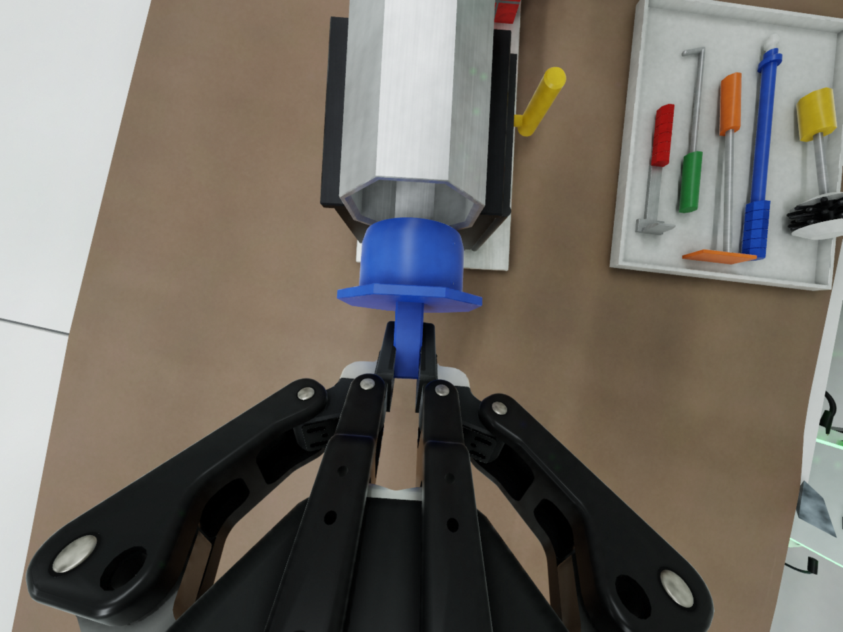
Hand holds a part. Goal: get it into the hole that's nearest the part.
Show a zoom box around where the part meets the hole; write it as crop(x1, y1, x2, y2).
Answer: crop(270, 160, 540, 430)
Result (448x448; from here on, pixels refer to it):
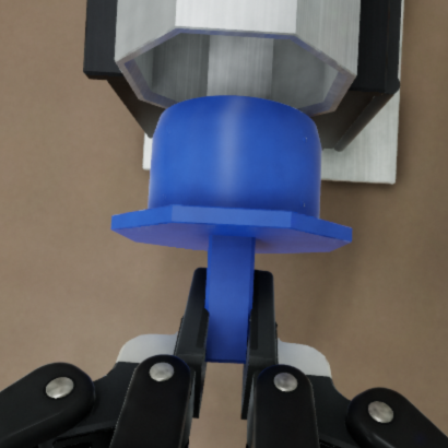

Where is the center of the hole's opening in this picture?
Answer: (236, 89)

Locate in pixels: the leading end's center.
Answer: (238, 130)

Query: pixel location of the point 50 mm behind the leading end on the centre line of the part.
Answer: (229, 301)

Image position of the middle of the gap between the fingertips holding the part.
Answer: (231, 295)

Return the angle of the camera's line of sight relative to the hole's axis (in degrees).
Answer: 68°

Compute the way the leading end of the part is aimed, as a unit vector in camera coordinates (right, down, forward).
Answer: [0.05, -1.00, 0.08]

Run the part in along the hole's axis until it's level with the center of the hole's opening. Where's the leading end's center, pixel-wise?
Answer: (239, 104)

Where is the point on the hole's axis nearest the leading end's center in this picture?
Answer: (235, 117)

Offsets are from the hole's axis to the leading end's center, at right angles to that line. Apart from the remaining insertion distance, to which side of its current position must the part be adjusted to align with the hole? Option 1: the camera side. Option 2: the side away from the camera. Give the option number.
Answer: 1

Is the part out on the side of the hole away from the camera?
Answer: Yes

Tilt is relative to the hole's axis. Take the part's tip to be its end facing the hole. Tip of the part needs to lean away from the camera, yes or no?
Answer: No

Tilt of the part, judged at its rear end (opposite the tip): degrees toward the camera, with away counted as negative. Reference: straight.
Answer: 4°
